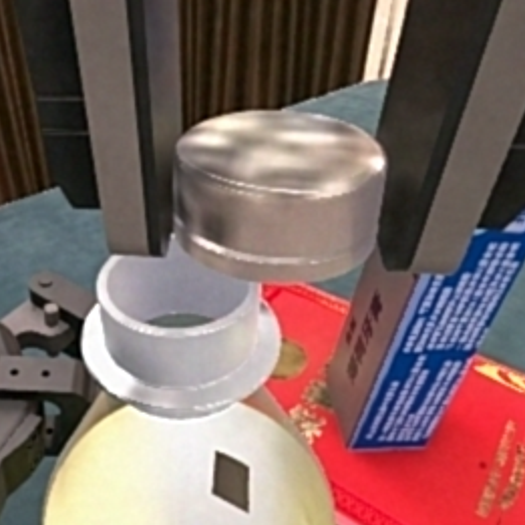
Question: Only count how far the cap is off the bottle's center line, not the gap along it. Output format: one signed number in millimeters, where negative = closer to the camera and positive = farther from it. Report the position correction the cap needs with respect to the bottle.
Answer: -1.6

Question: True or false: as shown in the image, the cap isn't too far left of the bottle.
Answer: True

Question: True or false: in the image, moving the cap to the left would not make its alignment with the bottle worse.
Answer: True

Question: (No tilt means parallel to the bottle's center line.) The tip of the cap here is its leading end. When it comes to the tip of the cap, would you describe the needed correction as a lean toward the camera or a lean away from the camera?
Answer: Away
